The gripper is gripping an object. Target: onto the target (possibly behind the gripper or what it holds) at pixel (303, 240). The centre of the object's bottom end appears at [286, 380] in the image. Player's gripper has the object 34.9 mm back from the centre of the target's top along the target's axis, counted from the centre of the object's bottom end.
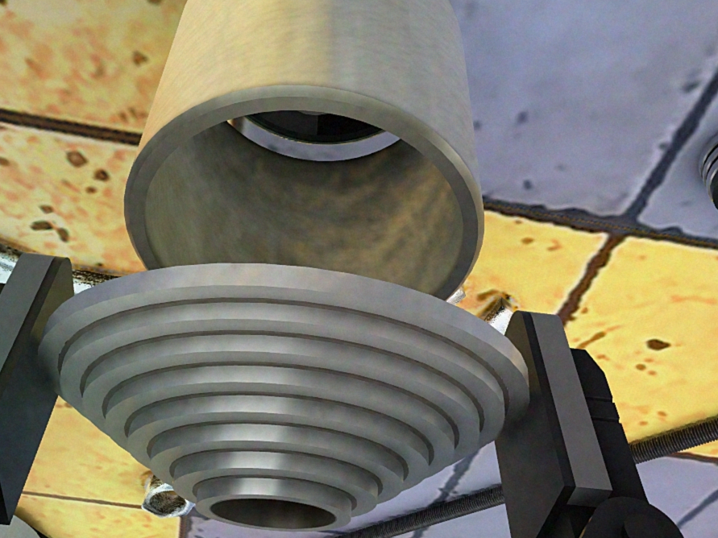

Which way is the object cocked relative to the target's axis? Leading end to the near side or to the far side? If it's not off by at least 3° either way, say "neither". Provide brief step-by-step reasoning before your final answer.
Leading end at [286, 380]
20 mm back along its center line: [273, 507]
If it were straight, that would be at [275, 497]
The difference has a component of 13.5 px to the far side
At about 3.12 px/mm, that's 13.5 / 3.12 = 4.3 mm
Its back end leans asin(4.3 / 20) = 12° that way, so its leading end points to the near side
Answer: near side
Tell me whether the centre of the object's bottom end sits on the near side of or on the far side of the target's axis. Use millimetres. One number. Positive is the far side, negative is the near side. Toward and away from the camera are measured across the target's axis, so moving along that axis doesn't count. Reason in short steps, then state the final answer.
Leading end at [286, 380], target at [303, 240]
Gap along the axis ≈ 34.9 mm
Pushed straight on, it lands at [301, 227]
Its miss has a component of 12.9 px to the near side
Scale that way ≈ 3.69 px/mm
Offset = 12.9 / 3.69 = 3.5 mm
Answer: -3.5
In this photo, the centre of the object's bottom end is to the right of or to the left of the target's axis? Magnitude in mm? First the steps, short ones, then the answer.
Leading end at [286, 380], target at [303, 240]
Gap along the axis ≈ 34.9 mm
Pushed straight on, it lands at [301, 227]
Its miss has a component of 2.9 px left
Scale that way ≈ 5.24 px/mm
Offset = 2.9 / 5.24 = 0.6 mm
Answer: left, 0.6 mm
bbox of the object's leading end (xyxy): [44, 260, 527, 452]
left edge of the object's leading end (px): [49, 358]
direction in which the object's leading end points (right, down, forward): [0.06, -0.87, 0.50]
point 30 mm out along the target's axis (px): [291, 368]
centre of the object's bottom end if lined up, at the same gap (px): [288, 393]
